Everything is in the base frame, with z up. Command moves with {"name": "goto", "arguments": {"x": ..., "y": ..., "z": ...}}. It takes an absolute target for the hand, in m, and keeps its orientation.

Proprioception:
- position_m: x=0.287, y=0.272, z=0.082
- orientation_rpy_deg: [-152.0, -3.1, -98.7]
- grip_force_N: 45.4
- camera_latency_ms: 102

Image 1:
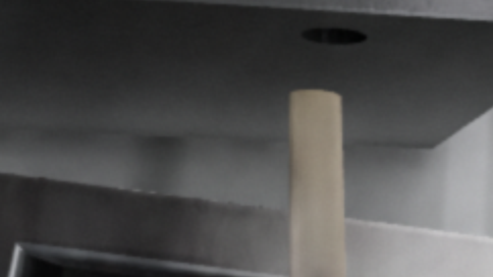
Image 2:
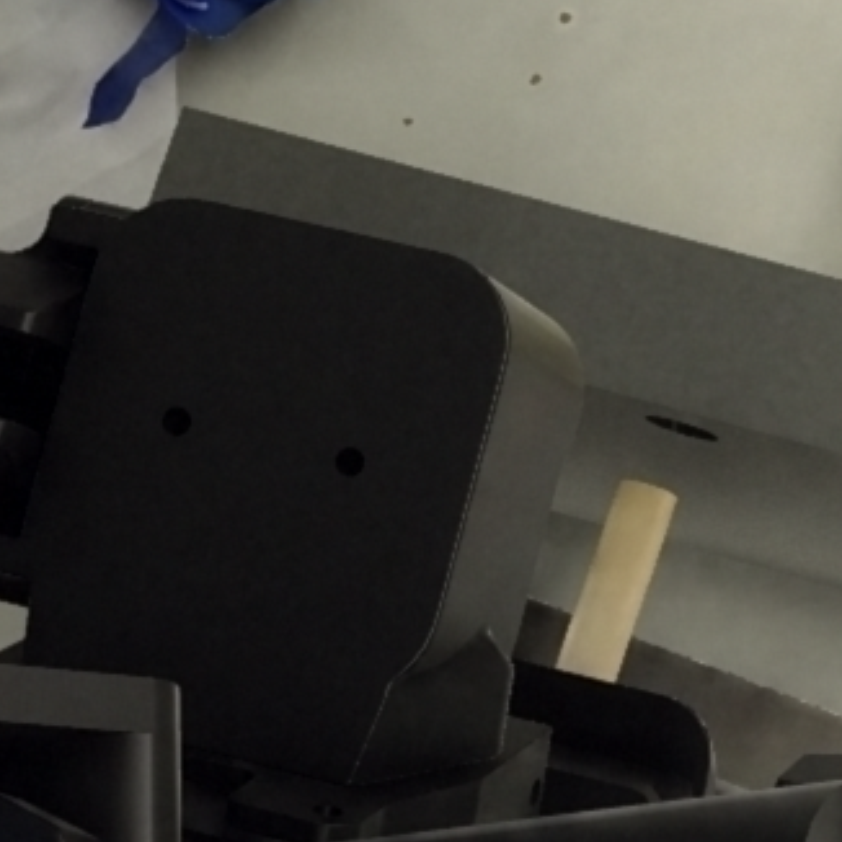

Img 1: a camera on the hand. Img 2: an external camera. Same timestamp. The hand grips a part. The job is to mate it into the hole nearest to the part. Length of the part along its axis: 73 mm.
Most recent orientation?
[-152.0, -3.1, -98.7]
